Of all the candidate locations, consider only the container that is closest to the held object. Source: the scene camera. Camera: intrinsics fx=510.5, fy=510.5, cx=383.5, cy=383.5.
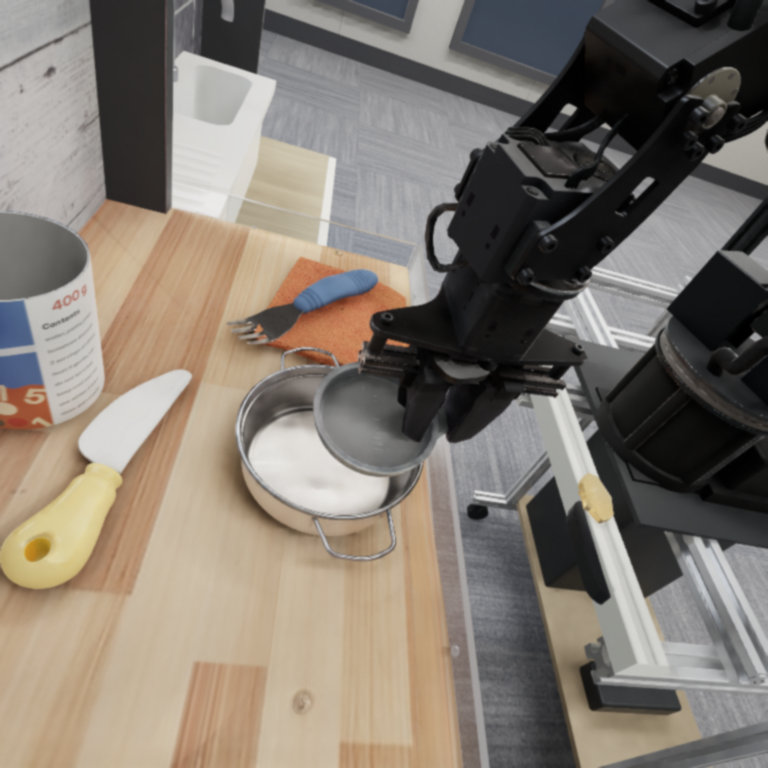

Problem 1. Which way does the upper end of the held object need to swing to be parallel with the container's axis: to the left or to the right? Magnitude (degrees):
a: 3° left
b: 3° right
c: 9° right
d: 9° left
a

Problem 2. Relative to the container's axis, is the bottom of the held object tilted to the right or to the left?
left

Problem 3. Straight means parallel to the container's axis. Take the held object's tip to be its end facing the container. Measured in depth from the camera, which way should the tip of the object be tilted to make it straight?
Toward the camera

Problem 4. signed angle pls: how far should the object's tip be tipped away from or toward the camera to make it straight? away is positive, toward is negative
-8°

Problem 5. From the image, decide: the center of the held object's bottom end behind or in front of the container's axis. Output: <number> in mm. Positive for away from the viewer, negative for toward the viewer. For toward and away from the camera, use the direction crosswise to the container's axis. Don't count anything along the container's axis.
6.3

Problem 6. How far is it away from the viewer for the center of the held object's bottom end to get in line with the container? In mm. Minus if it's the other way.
-6.3

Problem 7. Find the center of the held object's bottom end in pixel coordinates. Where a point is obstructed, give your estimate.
(373,421)

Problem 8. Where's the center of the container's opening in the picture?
(334,431)

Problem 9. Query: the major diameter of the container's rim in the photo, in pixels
185 px

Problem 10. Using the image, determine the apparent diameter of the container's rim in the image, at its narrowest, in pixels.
142 px

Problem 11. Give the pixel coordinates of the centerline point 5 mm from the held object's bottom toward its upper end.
(376,416)

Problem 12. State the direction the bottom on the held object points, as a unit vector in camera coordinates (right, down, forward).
[-0.30, 0.56, 0.77]

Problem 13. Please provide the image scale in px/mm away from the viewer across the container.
1.5

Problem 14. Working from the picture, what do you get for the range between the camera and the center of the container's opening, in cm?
26.2 cm

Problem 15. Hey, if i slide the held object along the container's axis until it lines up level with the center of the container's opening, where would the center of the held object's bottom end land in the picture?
(367,435)
